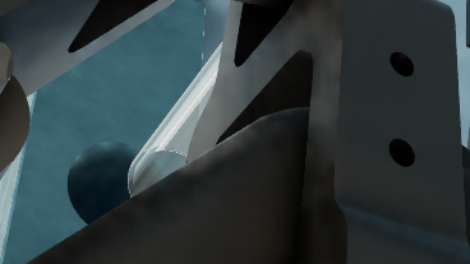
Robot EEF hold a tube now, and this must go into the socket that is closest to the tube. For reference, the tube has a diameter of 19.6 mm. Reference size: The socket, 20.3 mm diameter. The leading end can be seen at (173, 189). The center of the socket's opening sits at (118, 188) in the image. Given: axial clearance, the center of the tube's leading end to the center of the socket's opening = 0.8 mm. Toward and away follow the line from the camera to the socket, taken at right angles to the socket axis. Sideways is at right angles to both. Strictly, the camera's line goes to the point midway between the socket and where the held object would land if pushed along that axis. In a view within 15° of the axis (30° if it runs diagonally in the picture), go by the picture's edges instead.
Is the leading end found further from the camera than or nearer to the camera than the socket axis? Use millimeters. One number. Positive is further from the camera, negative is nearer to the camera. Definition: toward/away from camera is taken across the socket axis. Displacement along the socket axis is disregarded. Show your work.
Leading end at (173, 189), socket at (118, 188)
Gap along the axis ≈ 0.8 mm
Pushed straight in, it lands at (171, 191)
Its miss has a component of 30.9 px further from the camera
Scale that way ≈ 4.39 px/mm
Offset = 30.9 / 4.39 = 7.0 mm
Final answer: 7.0
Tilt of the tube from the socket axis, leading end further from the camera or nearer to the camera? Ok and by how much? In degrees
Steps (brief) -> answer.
Leading end at (173, 189)
10 mm back along its center line: (195, 161)
If it were straight, that would be at (193, 164)
The difference has a component of 3.5 px further from the camera
At about 4.23 px/mm, that's 3.5 / 4.23 = 0.8 mm
Its tail end leans asin(0.8 / 10) = 5° that way, so its leading end points nearer to the camera
Final answer: Nearer, 5°
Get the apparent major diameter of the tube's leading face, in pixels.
98 px
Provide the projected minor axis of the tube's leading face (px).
78 px
